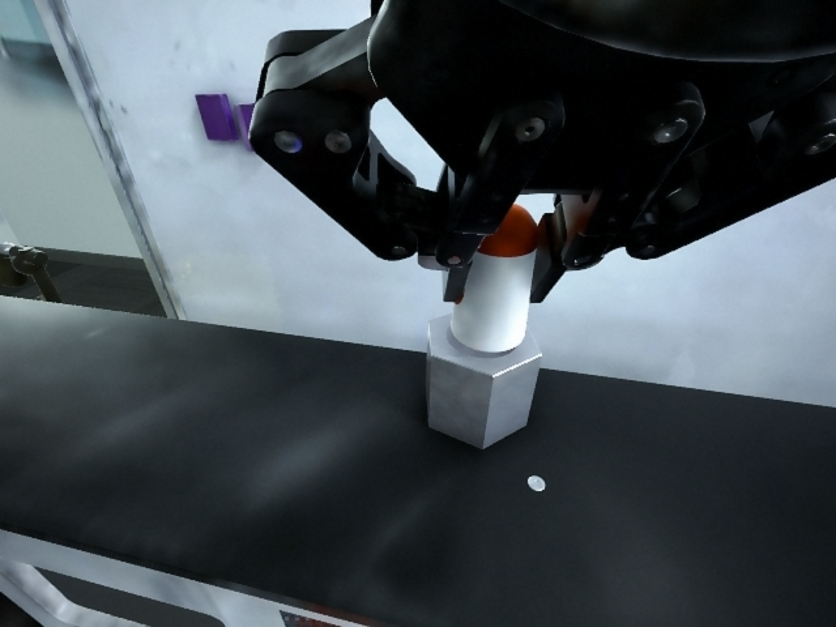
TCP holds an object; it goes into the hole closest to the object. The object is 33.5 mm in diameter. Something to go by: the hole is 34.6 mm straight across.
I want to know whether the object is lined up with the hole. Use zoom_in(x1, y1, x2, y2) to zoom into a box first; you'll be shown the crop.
zoom_in(390, 150, 640, 400)
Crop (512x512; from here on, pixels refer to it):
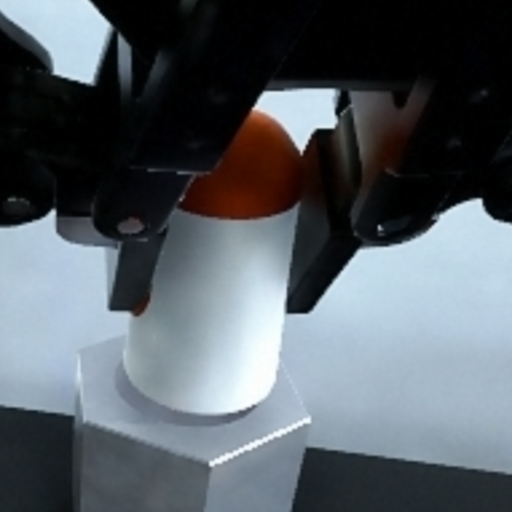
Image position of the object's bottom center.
[198, 367]
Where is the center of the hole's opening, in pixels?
[186, 381]
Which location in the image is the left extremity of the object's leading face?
[124, 357]
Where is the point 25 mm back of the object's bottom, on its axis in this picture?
[211, 271]
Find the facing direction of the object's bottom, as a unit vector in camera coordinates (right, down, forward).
[-0.01, 0.81, 0.59]
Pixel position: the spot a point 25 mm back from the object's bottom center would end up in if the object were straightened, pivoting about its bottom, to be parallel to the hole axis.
[210, 267]
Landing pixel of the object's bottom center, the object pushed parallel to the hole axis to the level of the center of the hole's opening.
[194, 397]
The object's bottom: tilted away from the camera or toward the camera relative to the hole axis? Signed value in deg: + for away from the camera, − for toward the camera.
4
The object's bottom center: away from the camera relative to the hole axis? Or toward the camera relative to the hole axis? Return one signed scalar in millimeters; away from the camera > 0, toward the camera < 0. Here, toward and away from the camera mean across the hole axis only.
-5.9
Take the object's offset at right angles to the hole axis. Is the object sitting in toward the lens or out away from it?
in
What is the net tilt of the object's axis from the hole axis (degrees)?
4
